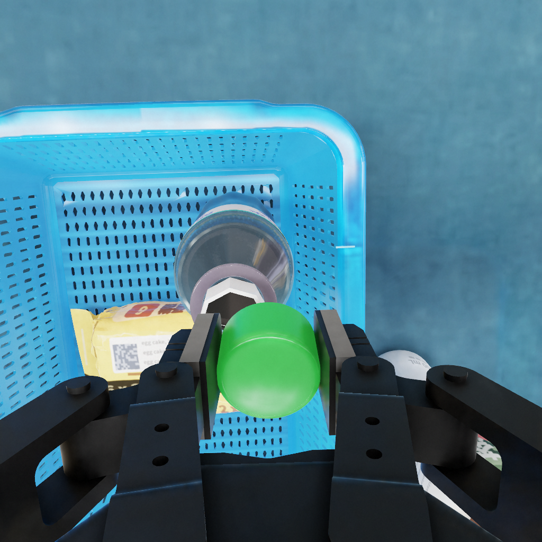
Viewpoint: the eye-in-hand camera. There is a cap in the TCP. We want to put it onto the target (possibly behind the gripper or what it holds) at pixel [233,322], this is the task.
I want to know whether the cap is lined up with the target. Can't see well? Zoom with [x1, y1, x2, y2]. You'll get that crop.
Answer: [150, 230, 390, 470]
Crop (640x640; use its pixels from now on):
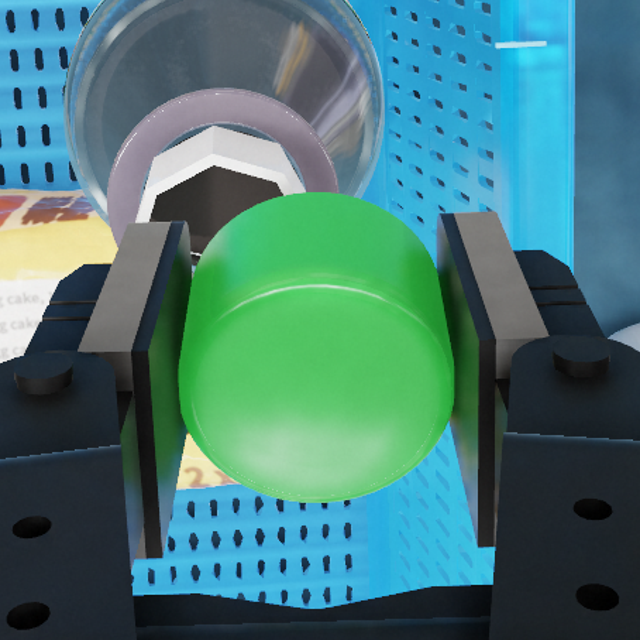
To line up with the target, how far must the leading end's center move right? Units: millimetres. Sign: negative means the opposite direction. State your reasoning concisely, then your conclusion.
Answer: Leading end at (315, 304), target at (223, 246)
Gap along the axis ≈ 16.0 mm
Pushed straight on, it lands at (308, 260)
Its miss has a component of 83.7 px right
Scale that way ≈ 7.52 px/mm
Offset = 83.7 / 7.52 = 11.1 mm
Final answer: -11.1
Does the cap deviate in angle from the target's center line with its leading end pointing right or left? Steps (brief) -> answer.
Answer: Leading end at (315, 304)
10 mm back along its center line: (316, 350)
If it were straight, that would be at (321, 335)
The difference has a component of 5.9 px left
At about 8.72 px/mm, that's 5.9 / 8.72 = 0.7 mm
Its back end leans asin(0.7 / 10) = 4° that way, so its leading end points right
Final answer: Right
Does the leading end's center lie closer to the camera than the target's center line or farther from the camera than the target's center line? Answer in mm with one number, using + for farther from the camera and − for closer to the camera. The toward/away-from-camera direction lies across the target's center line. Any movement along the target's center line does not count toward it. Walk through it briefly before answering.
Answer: Leading end at (315, 304), target at (223, 246)
Gap along the axis ≈ 16.0 mm
Pushed straight on, it lands at (308, 260)
Its miss has a component of 21.2 px farther from the camera
Scale that way ≈ 7.16 px/mm
Offset = 21.2 / 7.16 = 3.0 mm
Final answer: 3.0
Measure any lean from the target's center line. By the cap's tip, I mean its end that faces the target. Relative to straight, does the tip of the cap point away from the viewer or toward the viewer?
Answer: toward
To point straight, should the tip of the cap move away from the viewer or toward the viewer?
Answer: away
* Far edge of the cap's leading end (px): (323, 407)
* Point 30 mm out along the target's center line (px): (221, 333)
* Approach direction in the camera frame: [-0.07, -0.22, 0.97]
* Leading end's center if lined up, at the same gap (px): (222, 288)
